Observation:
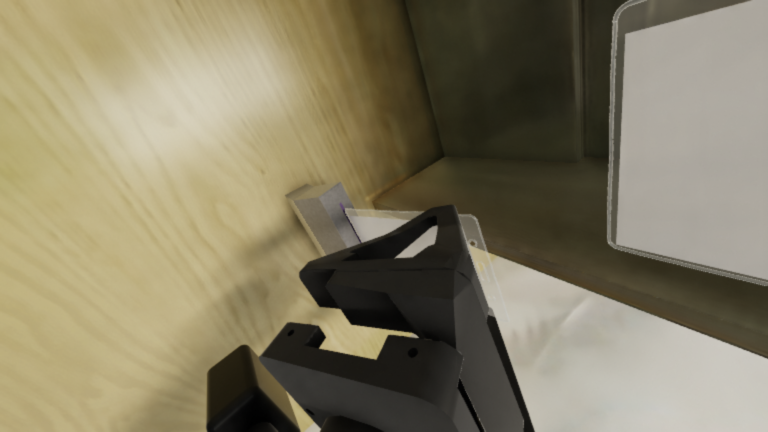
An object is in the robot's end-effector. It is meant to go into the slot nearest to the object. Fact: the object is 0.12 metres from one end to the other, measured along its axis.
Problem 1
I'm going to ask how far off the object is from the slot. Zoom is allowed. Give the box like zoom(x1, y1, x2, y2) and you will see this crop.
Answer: zoom(290, 140, 540, 390)
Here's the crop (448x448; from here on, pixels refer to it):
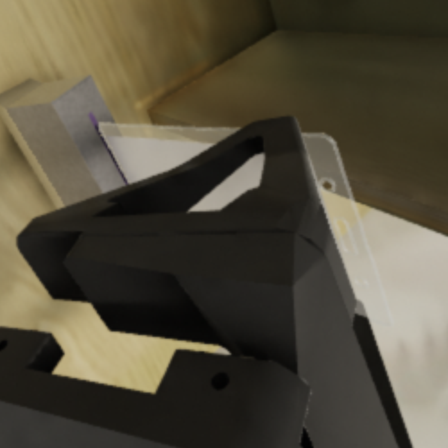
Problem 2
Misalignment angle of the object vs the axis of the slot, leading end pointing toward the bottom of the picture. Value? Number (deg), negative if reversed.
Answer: -4
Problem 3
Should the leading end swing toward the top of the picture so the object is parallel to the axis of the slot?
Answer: No
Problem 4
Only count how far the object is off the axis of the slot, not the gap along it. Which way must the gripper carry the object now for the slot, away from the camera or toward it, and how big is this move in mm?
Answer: Away from the camera, 3.5 mm.
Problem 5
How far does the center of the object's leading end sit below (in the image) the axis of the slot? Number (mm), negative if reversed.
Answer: -0.5
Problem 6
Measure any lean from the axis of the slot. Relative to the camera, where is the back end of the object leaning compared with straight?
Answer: Toward the camera
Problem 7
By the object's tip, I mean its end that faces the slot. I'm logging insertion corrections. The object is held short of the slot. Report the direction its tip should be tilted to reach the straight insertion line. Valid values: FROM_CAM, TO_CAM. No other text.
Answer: TO_CAM
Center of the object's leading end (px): (131, 189)
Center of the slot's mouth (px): (131, 190)
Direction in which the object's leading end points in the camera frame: [-0.63, -0.04, 0.77]
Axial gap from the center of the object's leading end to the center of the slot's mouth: 3.8 mm
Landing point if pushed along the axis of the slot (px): (126, 188)
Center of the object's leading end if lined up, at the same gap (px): (136, 190)
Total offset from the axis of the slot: 3.5 mm
